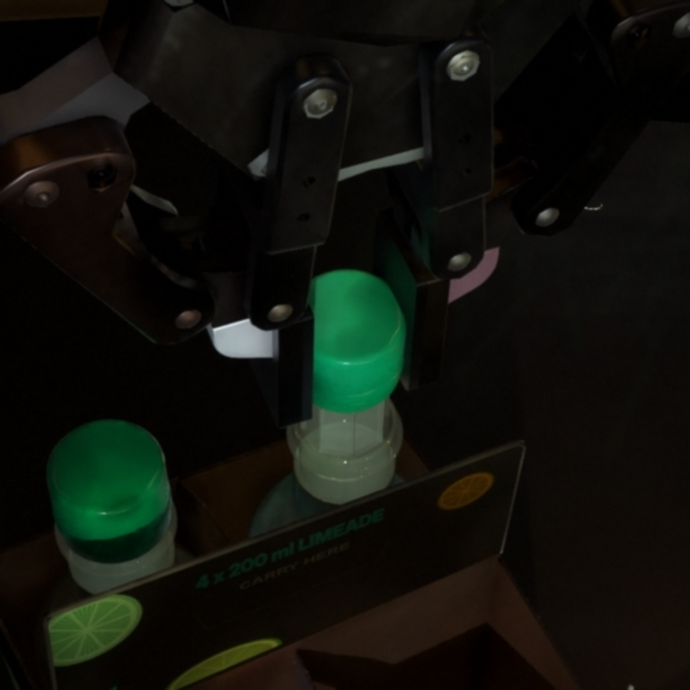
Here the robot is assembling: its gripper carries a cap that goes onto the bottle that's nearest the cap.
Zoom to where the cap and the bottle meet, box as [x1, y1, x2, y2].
[240, 240, 460, 460]
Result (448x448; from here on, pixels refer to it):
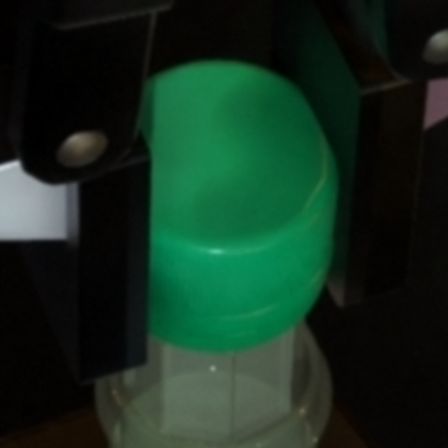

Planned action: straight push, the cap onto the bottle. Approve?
No. Tilt the cap's tail end 6° further from the camera, pivoting on its lower end. Then slide it straight on.

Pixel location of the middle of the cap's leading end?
(214,255)

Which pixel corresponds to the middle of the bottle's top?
(214,283)

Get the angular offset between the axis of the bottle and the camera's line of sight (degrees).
38°

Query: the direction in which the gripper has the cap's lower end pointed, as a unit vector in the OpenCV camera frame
[-0.03, 0.55, 0.84]

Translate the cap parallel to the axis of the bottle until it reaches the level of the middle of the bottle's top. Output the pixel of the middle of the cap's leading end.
(213,278)
